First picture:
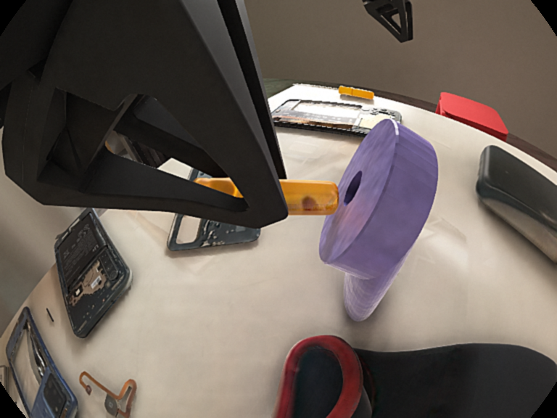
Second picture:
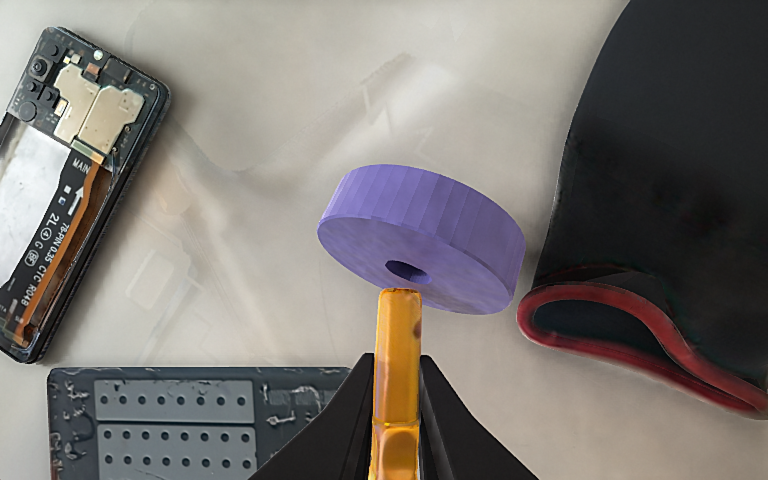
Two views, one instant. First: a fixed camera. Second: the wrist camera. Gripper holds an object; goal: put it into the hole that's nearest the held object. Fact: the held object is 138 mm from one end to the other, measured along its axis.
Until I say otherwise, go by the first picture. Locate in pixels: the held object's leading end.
[336, 198]
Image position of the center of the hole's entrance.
[352, 188]
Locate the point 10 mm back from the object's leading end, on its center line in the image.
[310, 197]
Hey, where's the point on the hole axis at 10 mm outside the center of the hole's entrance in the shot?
[327, 176]
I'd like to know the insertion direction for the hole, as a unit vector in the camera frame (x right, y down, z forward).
[0.91, 0.41, -0.01]
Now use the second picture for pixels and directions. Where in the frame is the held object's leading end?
[400, 288]
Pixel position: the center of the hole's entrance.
[408, 272]
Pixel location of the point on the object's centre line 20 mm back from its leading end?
[397, 359]
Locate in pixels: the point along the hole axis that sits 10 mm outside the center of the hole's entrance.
[394, 306]
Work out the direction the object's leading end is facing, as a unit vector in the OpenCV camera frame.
[0.05, -0.99, 0.16]
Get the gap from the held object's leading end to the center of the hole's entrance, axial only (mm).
2.5
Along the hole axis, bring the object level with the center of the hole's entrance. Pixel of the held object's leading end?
[403, 280]
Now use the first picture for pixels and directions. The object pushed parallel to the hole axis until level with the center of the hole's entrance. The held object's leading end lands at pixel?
[342, 200]
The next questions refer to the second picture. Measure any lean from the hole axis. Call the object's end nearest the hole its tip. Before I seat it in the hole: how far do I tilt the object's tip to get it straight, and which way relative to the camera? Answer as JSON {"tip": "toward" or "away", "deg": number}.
{"tip": "away", "deg": 14}
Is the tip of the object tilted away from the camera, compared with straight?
No
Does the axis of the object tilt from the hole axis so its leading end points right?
no
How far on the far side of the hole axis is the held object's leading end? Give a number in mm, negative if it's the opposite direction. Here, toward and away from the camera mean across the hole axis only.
+8.5
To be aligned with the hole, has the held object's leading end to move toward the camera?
yes
